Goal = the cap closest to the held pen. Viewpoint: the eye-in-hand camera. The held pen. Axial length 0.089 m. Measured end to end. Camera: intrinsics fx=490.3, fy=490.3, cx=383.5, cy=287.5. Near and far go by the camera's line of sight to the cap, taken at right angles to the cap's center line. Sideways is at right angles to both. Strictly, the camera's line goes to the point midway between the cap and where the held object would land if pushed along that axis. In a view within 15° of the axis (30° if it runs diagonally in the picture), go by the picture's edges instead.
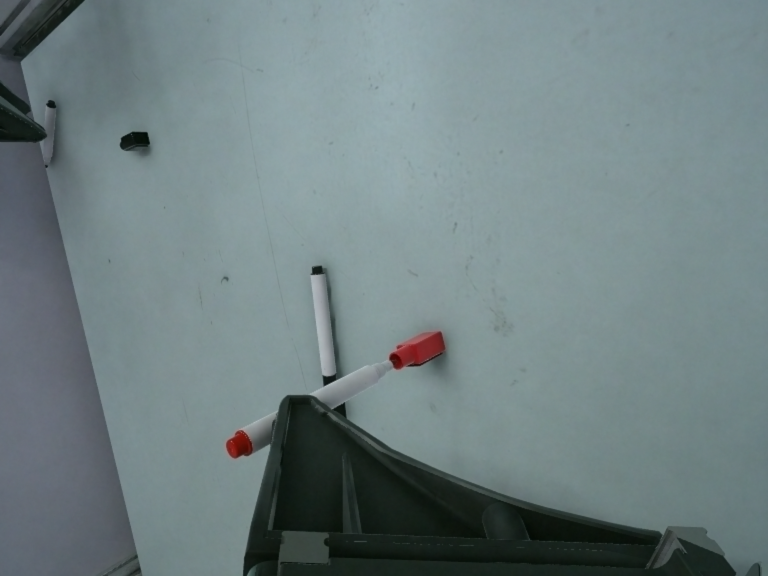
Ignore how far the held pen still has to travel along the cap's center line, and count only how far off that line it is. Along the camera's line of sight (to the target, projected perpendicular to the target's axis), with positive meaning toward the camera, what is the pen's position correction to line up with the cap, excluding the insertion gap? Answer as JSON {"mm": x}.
{"mm": -10}
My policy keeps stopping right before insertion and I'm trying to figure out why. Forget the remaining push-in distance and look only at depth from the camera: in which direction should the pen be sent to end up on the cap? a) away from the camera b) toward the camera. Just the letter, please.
a
